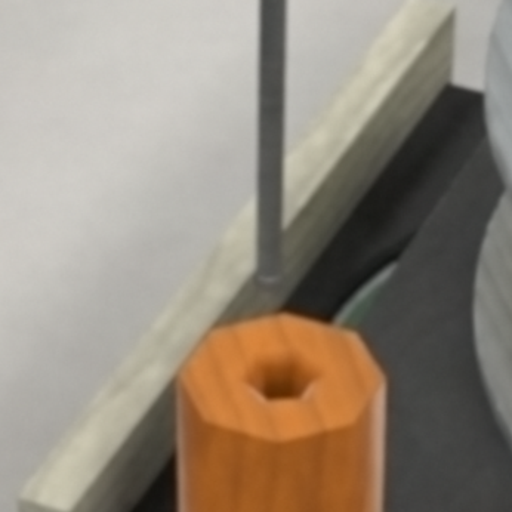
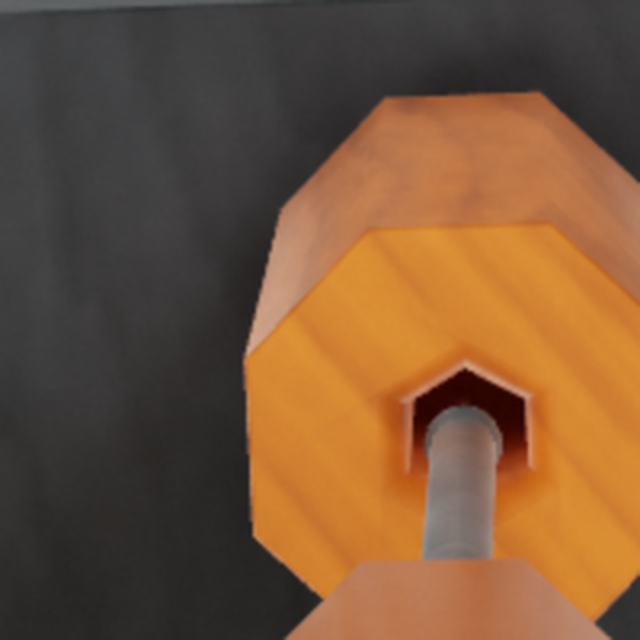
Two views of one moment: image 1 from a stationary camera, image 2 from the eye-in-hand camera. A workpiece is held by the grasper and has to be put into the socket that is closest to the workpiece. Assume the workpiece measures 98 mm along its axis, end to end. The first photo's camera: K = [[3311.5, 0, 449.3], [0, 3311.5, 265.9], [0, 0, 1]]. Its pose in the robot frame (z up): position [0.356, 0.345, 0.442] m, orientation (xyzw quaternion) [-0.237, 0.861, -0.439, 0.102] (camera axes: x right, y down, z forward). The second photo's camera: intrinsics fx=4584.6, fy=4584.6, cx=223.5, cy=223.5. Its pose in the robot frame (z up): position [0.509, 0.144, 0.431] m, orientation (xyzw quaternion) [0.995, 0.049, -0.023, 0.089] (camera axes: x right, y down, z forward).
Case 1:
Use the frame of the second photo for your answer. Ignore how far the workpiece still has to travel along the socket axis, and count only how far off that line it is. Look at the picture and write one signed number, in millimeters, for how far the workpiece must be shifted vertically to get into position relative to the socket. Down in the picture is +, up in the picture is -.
+4 mm
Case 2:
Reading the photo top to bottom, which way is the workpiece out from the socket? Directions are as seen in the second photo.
Toward the top
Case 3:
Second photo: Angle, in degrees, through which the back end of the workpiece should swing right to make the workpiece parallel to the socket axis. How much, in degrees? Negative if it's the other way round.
1
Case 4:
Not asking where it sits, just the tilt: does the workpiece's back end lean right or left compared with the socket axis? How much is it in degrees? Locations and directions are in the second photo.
1° left
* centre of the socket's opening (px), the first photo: (281, 375)
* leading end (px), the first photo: (268, 290)
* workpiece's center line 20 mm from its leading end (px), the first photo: (271, 140)
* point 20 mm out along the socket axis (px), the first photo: (281, 233)
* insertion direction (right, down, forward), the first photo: [-0.03, 0.80, 0.59]
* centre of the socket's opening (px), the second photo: (467, 440)
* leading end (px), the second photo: (463, 435)
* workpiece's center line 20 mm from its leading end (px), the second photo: (457, 544)
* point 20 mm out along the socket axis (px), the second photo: (466, 537)
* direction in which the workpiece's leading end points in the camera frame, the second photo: [0.06, -0.19, 0.98]
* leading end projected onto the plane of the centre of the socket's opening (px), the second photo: (464, 371)
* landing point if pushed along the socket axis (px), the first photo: (268, 393)
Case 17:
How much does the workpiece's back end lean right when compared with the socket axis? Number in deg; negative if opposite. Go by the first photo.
1
